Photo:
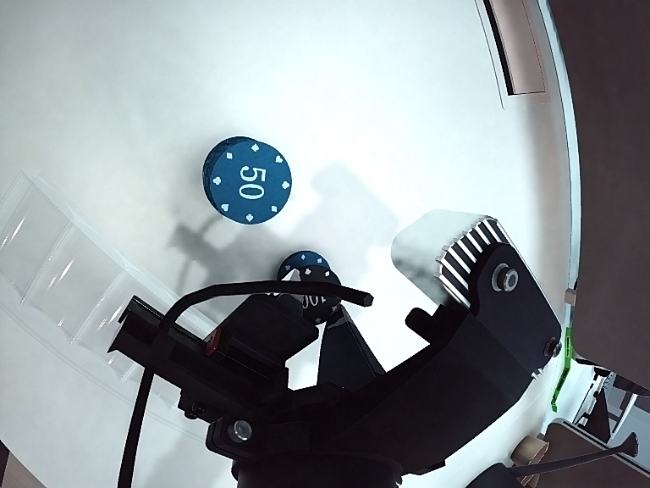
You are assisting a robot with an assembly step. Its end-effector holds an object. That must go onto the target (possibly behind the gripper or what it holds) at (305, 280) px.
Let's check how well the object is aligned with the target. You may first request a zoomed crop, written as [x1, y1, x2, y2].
[210, 200, 350, 340]
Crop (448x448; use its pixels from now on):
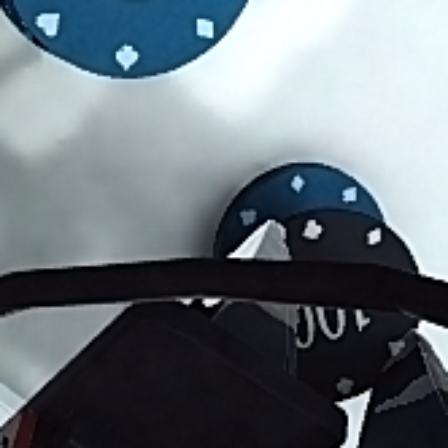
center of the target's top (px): [305, 257]
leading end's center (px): [324, 305]
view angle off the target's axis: 28°
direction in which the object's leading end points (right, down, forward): [-0.34, -0.16, 0.93]
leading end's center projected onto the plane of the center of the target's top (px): [283, 268]

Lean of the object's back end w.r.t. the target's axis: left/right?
left

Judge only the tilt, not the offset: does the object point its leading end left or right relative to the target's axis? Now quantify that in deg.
4° right

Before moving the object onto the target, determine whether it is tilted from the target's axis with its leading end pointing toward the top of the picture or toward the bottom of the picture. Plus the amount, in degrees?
3° down

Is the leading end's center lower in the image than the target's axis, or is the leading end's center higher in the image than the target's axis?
lower

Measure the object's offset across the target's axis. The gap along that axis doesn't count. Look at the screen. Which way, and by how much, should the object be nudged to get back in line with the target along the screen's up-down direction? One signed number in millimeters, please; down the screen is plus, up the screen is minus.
-1.8 mm
